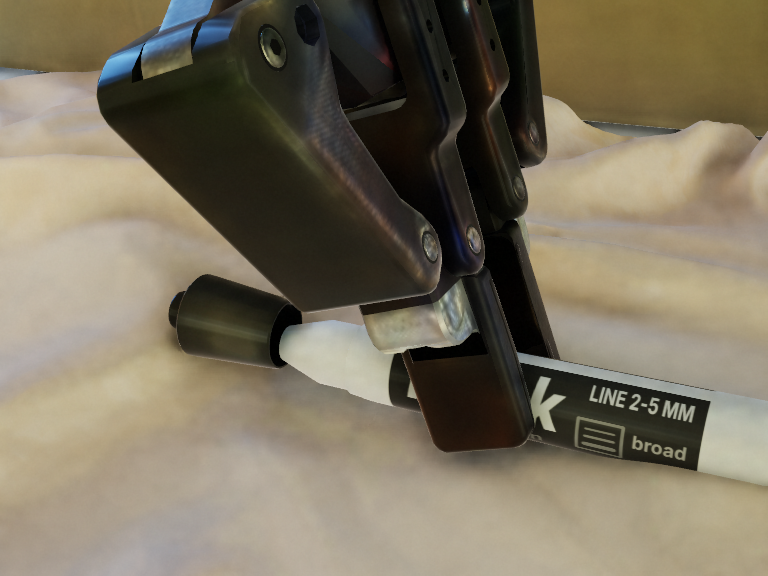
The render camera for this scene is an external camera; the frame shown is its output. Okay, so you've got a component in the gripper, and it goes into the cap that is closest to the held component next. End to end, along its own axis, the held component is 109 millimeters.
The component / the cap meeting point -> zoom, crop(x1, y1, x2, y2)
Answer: crop(230, 220, 460, 450)
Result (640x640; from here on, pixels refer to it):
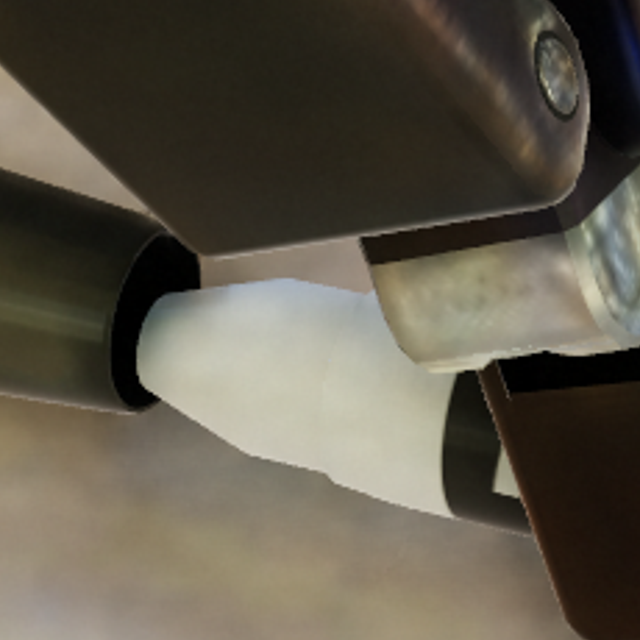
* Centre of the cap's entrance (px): (155, 319)
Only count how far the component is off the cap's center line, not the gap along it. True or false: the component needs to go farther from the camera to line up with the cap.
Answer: False
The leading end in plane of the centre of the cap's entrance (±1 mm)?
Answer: Yes
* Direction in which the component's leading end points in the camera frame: [-0.91, -0.18, 0.37]
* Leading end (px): (160, 342)
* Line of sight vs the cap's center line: 64°
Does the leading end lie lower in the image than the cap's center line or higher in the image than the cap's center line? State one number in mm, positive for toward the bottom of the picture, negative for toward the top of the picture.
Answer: 1.6
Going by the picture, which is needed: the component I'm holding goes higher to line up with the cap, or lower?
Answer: higher
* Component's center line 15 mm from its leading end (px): (327, 379)
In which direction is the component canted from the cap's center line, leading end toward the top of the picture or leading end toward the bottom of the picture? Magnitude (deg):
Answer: 1° down
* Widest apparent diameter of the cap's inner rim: 180 px
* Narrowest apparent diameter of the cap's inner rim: 80 px
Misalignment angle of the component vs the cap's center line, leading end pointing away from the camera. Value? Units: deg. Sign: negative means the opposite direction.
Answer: 0
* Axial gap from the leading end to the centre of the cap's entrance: 0.5 mm
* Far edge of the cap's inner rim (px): (193, 329)
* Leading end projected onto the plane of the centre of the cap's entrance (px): (155, 340)
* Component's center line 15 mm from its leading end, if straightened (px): (326, 382)
